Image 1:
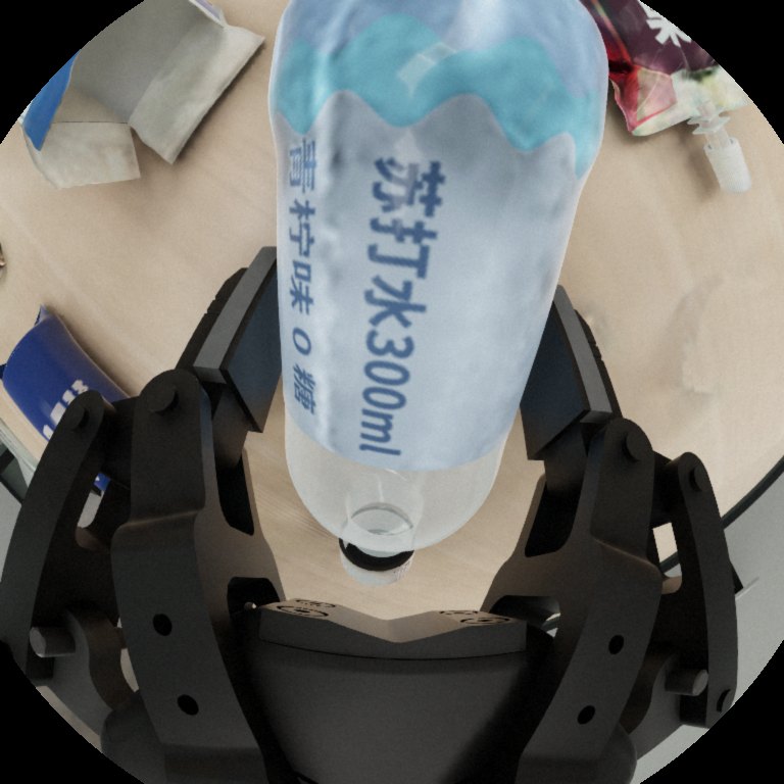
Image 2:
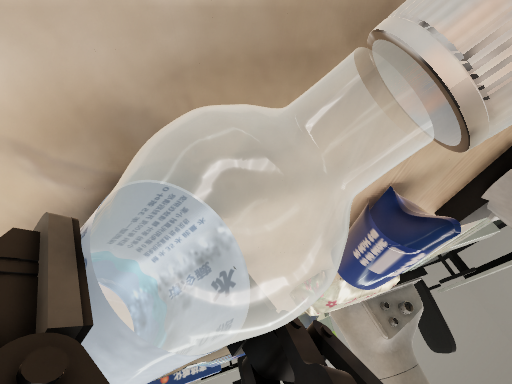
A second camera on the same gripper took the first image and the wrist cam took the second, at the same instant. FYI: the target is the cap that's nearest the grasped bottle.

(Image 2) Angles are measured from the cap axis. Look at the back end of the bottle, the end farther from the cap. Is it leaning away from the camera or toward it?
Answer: Toward it

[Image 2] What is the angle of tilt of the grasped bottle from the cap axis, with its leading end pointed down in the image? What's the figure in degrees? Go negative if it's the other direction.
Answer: -1

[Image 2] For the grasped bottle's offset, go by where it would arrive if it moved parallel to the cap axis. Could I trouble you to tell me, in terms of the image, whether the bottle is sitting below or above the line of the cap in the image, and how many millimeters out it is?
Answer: Above, 2.4 mm
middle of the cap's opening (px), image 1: (377, 536)
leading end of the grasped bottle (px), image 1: (381, 528)
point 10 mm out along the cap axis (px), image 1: (378, 523)
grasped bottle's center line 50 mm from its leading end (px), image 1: (394, 437)
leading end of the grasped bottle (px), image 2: (390, 97)
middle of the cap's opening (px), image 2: (412, 94)
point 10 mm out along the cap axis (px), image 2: (369, 126)
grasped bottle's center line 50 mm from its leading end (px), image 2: (230, 220)
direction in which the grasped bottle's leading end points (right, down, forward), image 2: [0.74, -0.58, -0.34]
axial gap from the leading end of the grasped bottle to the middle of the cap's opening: 3.3 mm
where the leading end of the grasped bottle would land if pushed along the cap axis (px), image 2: (405, 86)
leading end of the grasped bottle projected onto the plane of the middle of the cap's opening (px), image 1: (381, 532)
